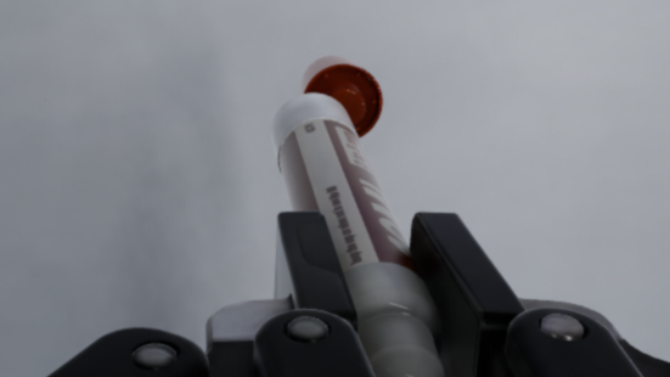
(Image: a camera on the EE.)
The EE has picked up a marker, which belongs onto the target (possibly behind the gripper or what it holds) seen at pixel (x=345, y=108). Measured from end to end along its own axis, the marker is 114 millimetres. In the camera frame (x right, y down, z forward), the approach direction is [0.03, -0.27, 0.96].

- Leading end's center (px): (310, 130)
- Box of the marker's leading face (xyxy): [270, 92, 350, 167]
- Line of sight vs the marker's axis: 21°

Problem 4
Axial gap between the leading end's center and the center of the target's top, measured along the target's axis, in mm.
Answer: Unclear from nearly end-on: about 0 to 12 mm. A look from the side would settle it.
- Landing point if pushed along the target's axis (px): (309, 127)
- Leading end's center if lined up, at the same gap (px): (347, 111)

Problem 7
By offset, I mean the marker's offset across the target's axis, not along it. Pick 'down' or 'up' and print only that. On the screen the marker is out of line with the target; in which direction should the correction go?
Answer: up

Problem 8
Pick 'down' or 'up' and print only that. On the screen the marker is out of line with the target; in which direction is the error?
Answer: down

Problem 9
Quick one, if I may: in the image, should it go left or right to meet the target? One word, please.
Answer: right

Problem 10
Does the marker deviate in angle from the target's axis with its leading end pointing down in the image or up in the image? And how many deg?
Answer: 7° up

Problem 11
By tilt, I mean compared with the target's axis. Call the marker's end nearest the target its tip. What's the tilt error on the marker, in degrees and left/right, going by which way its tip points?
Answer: 2° left

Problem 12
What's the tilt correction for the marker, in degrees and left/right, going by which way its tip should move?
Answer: 2° right
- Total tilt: 7°
